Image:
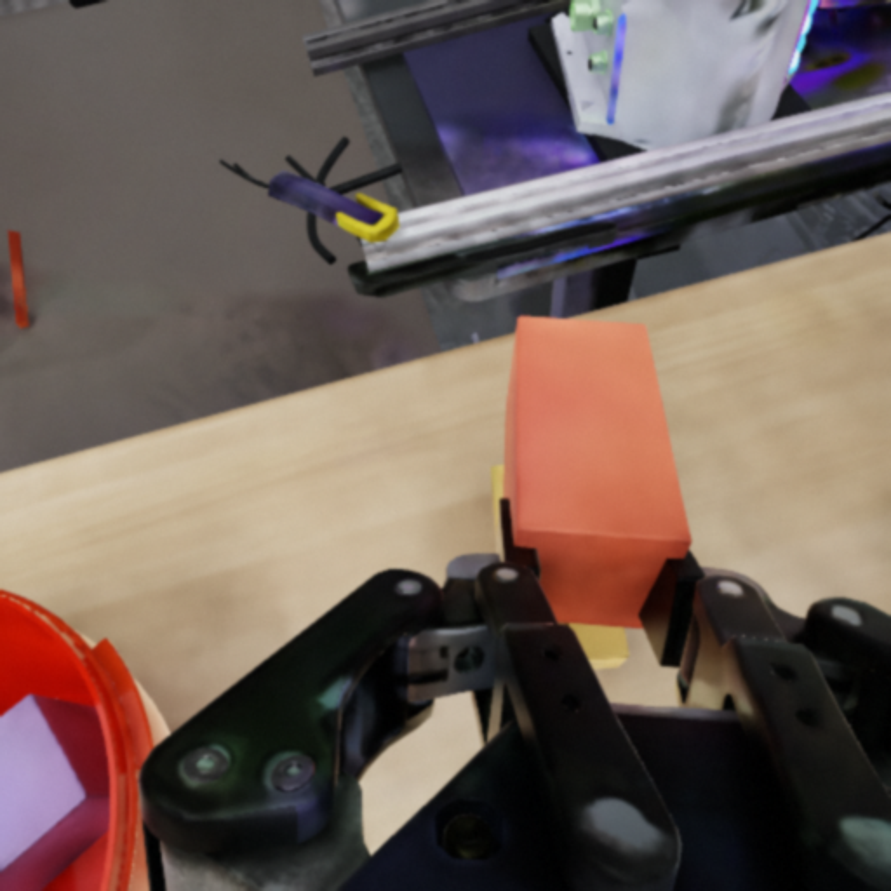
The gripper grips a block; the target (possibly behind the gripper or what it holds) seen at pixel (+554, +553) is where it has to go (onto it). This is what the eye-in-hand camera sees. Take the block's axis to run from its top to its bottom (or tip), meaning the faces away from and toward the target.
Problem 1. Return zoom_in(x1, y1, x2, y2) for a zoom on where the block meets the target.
zoom_in(320, 290, 850, 820)
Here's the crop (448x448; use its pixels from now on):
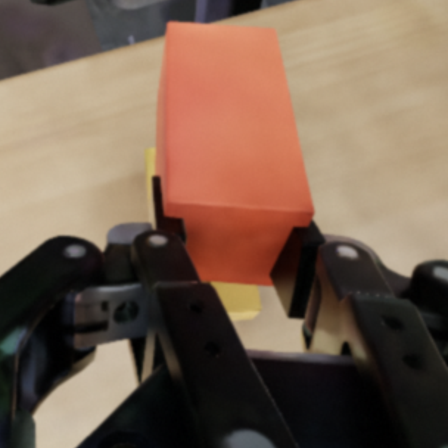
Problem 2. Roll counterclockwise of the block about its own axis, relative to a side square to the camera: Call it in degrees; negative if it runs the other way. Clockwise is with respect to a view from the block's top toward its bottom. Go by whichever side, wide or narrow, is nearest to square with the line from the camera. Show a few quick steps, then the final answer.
Across its bottom, its midline runs from [154, 176] to [264, 184]
Square to the camera, that would run from [156, 167] to [264, 194]
So it's rolled about 13° counterclockwise
Final answer: 13
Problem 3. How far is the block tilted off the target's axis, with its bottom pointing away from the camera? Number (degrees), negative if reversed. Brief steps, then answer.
If it were straight, the block would be seen about 23° from end-on
It's seen about 41° from end-on
Its top leans 41 - 23 = 18° farther from the camera, so its bottom points closer to the camera
Final answer: -18
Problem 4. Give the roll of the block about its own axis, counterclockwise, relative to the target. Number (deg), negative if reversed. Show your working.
Across its bottom, its midline runs from [154, 176] to [264, 184]
Matched to the target, that would run from [154, 182] to [262, 178]
So it's rolled about 8° clockwise
Final answer: -8
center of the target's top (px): [198, 222]
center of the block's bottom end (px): [209, 180]
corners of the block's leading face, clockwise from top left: [156, 99], [252, 106], [279, 289], [151, 278]
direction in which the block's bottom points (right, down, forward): [-0.02, 0.70, 0.72]
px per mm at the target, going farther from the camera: 2.3
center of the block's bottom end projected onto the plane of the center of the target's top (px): [198, 223]
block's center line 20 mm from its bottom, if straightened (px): [215, 155]
